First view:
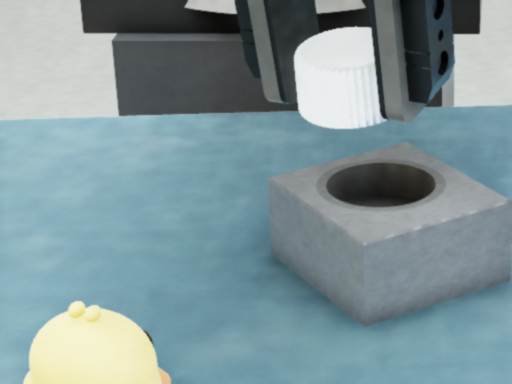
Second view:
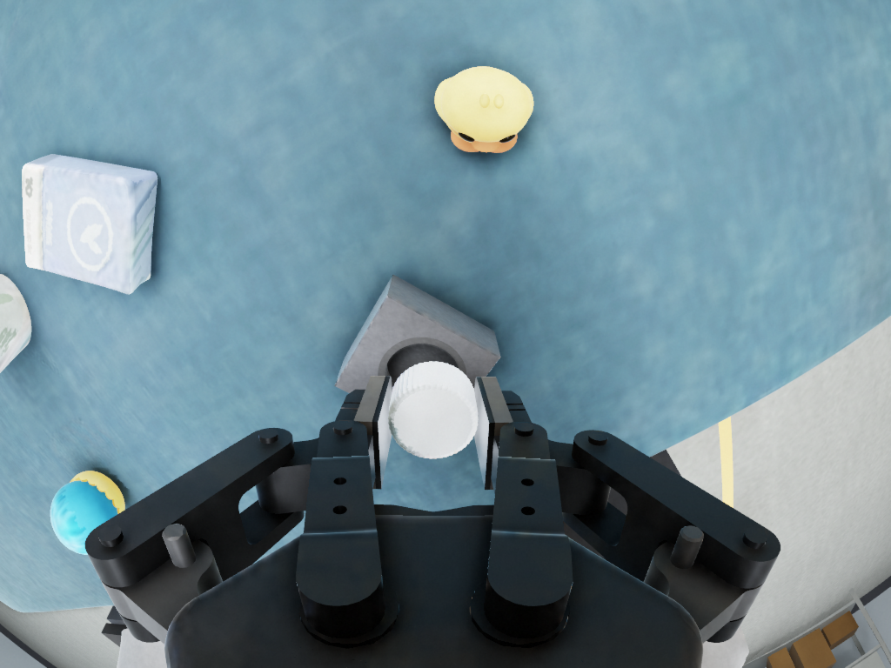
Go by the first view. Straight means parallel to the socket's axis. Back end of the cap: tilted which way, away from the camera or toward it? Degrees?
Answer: Toward the camera, 5.8°
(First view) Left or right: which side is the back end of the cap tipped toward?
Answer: Left
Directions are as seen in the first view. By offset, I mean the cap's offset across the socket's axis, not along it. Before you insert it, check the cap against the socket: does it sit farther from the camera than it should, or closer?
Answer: Closer
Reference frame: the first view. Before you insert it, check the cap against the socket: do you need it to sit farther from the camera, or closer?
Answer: Farther
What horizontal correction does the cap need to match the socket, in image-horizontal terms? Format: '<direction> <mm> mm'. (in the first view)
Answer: right 7.1 mm
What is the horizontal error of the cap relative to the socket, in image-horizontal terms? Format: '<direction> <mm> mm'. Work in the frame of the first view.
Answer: left 7.1 mm
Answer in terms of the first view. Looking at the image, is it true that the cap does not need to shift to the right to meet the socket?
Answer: No
